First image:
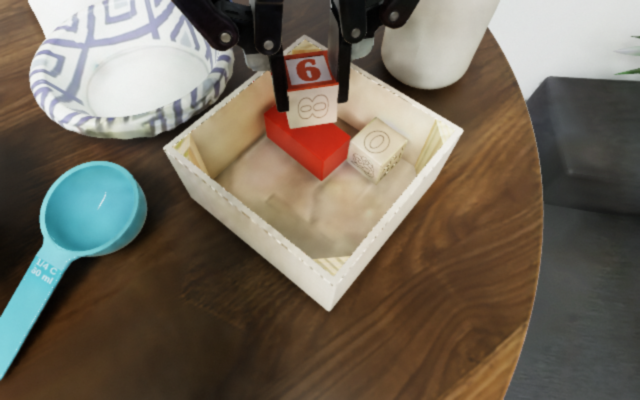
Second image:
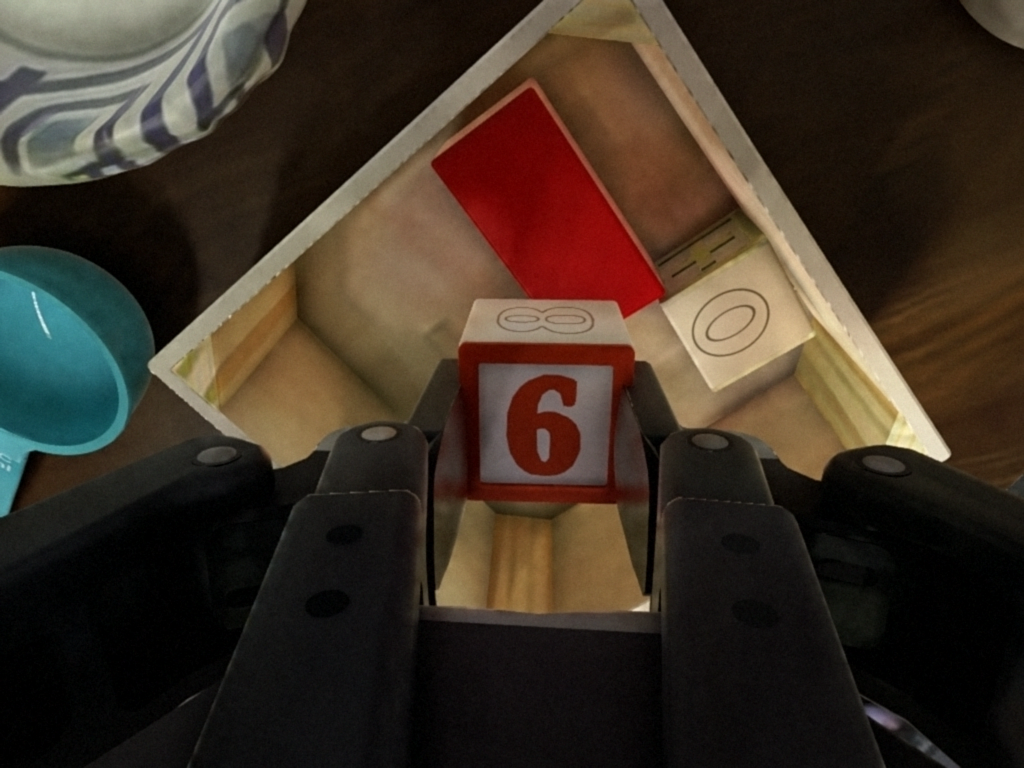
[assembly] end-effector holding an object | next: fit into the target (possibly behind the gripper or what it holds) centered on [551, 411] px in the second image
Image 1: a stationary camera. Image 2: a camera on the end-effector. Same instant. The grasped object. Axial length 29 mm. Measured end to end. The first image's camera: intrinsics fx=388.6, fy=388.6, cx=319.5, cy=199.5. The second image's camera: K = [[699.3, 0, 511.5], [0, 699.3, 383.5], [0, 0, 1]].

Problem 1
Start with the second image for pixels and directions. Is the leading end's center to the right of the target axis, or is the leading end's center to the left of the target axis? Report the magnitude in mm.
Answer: left, 1.6 mm

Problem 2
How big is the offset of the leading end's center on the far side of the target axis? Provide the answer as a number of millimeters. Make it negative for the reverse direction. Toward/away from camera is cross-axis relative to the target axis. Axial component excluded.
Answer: -15.9

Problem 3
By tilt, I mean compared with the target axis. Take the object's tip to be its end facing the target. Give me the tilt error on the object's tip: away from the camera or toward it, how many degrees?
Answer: Away from the camera, 7°

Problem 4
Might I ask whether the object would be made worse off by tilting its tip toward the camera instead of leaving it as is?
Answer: No

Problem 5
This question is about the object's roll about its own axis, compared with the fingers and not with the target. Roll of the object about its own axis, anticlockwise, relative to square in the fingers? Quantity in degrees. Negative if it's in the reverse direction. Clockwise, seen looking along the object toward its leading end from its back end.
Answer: 0
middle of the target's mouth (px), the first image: [317, 138]
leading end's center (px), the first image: [309, 109]
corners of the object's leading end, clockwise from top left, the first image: [282, 96], [327, 90], [337, 122], [289, 129]
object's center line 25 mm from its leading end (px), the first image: [308, 75]
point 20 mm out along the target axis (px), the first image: [317, 117]
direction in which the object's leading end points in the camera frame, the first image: [0.00, 0.55, 0.83]
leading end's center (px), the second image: [544, 367]
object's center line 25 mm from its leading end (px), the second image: [543, 416]
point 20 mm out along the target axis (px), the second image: [551, 461]
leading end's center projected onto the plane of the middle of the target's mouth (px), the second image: [544, 348]
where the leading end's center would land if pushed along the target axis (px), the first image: [309, 119]

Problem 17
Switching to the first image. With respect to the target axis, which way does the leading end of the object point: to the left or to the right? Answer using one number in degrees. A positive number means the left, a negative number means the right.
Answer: -1

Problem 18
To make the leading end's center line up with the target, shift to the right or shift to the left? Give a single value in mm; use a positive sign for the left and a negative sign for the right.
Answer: -5.0
